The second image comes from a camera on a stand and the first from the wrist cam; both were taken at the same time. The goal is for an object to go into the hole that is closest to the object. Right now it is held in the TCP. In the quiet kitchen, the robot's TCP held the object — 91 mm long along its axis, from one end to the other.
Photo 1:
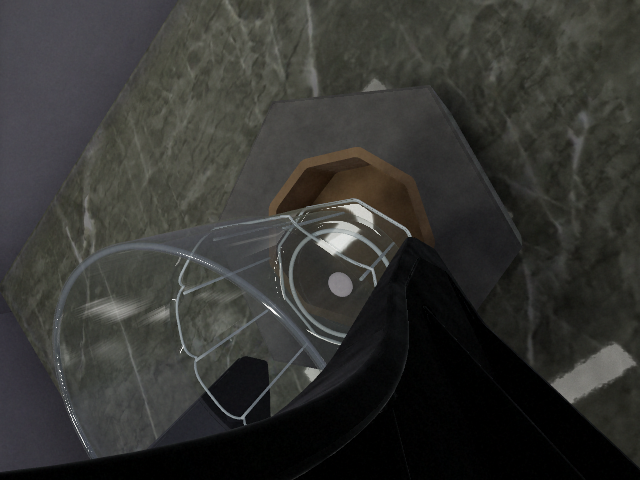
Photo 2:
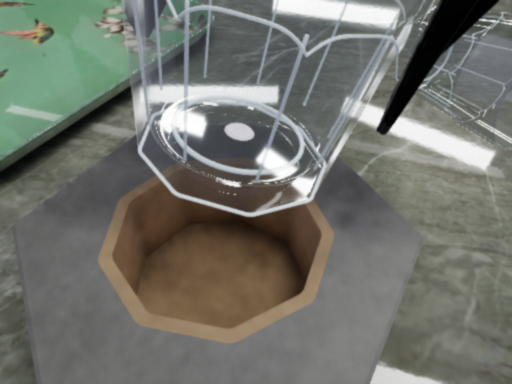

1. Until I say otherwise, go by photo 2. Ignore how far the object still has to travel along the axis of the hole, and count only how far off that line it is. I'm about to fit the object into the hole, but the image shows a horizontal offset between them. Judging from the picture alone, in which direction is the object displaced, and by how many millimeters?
Right, 6.9 mm.
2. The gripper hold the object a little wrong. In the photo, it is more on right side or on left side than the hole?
Right side
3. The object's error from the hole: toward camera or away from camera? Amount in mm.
Away from camera, 16.0 mm.
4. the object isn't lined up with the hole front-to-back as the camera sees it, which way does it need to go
forward, toward the camera
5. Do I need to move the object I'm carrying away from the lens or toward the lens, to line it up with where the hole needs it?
I need to move it toward the lens.
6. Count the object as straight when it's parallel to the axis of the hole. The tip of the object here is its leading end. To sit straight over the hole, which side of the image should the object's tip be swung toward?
Right
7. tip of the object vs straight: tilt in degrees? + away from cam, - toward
-4°
